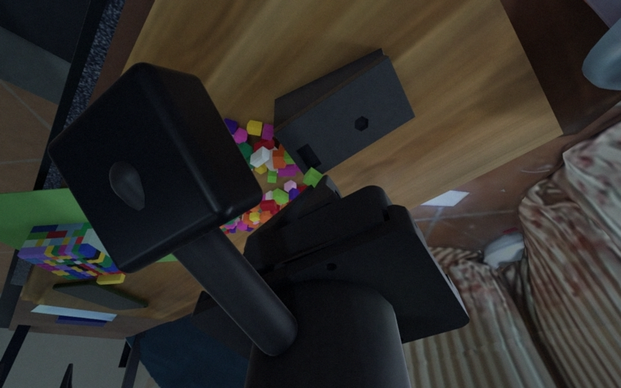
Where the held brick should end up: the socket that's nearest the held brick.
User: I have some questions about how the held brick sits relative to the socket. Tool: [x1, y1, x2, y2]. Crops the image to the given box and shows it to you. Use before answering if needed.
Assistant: [270, 130, 370, 230]
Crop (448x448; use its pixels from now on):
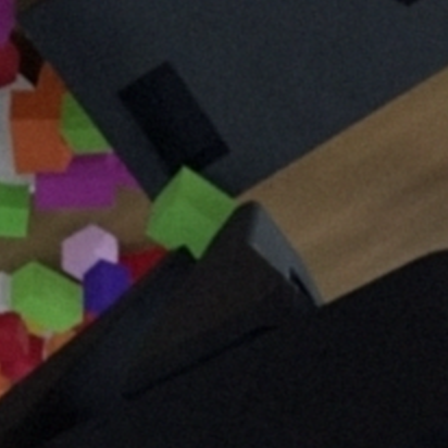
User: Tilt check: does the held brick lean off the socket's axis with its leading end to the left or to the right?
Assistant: right
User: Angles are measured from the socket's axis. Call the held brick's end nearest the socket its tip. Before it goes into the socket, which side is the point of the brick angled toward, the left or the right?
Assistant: It's angled toward the right.
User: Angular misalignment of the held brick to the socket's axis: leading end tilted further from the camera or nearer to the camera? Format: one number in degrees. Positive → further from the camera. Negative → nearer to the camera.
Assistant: 0
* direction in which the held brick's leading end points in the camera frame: [0.11, -0.54, 0.83]
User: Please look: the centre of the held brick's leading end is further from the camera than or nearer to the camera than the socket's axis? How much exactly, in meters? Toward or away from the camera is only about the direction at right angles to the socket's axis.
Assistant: 0.0101 m further
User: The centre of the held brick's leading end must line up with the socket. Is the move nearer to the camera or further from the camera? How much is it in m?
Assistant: 0.0101 m nearer
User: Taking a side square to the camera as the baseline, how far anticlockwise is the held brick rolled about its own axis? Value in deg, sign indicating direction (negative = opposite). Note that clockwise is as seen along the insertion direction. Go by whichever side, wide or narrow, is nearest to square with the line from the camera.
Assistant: -27
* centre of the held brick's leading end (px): (211, 213)
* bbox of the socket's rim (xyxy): [109, 59, 231, 187]
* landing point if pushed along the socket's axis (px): (200, 176)
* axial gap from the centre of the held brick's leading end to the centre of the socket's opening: 0.0135 m
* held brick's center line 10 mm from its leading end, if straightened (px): (220, 243)
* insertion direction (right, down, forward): [-0.11, -0.49, 0.86]
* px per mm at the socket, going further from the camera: 5.8
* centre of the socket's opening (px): (171, 124)
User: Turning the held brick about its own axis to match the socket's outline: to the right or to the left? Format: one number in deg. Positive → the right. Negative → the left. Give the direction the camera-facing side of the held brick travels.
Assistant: 22
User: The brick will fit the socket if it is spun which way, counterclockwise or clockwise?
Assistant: clockwise
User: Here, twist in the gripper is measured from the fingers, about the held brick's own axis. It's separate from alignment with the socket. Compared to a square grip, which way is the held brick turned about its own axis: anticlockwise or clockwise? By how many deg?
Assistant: 21° anticlockwise
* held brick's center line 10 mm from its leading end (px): (205, 247)
